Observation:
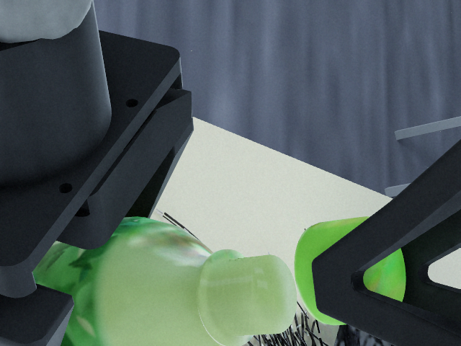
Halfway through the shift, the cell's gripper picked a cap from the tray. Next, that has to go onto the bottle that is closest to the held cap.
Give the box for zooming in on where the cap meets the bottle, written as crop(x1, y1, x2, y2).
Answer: crop(210, 106, 450, 346)
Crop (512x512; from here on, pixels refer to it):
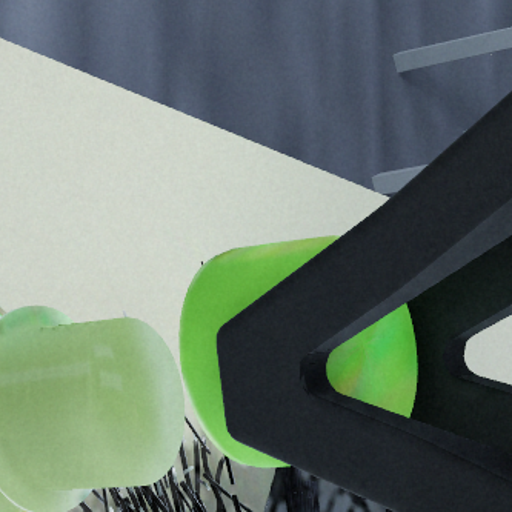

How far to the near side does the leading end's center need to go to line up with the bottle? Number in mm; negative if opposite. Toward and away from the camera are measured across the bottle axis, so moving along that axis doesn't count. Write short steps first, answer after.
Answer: Leading end at x=244, y=358, bottle at x=136, y=400
Gap along the axis ≈ 19.7 mm
Pushed straight on, it lands at x=131, y=371
Its miss has a component of 0.9 px to the near side
Scale that way ≈ 4.23 px/mm
Offset = 0.9 / 4.23 = 0.2 mm
So: -0.2

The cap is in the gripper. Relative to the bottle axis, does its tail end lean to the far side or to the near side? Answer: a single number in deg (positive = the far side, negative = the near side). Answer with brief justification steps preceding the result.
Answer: Leading end at x=244, y=358
10 mm back along its center line: x=305, y=349
If it were straight, that would be at x=306, y=350
The difference has a component of 0.9 px to the near side
At about 4.02 px/mm, that's 0.9 / 4.02 = 0.2 mm
Its tail end leans asin(0.2 / 10) = 1° that way, so its leading end points to the far side
So: -1

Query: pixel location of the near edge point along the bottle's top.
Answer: x=82, y=407

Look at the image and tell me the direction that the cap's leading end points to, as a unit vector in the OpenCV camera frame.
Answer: [-0.74, 0.19, 0.64]

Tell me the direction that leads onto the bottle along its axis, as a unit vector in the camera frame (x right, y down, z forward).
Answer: [-0.76, 0.17, 0.63]

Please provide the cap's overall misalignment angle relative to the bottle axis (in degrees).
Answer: 2 deg
